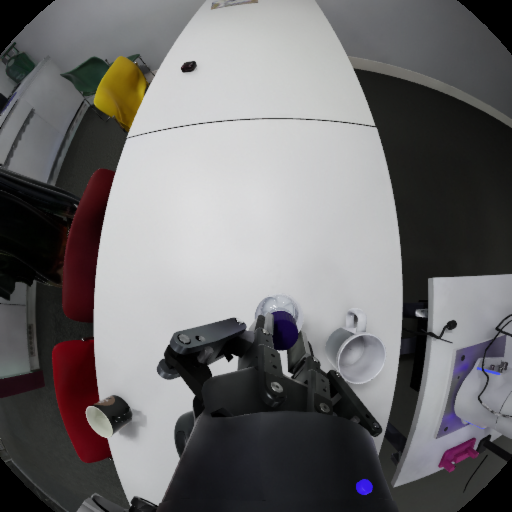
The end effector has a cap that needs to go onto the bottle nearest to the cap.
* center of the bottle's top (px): (279, 321)
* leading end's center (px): (279, 325)
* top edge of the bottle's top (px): (279, 307)
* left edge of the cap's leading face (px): (263, 325)
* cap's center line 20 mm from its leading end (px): (280, 333)
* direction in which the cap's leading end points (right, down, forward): [0.05, -0.07, 1.00]
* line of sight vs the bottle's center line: 7°
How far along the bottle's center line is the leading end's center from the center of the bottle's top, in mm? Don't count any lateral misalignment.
Hard to tell from nearly end-on: roughly 21 to 47 mm. A look from the side would settle it.
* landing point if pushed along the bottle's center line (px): (279, 321)
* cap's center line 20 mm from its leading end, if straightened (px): (280, 328)
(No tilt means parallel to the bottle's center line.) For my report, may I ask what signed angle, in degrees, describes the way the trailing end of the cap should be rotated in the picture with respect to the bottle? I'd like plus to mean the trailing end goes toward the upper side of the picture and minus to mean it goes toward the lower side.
+14°
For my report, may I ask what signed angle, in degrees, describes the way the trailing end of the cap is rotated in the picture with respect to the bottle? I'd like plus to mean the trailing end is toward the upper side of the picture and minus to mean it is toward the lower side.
-14°
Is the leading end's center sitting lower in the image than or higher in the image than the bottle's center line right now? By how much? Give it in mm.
higher, 0.4 mm
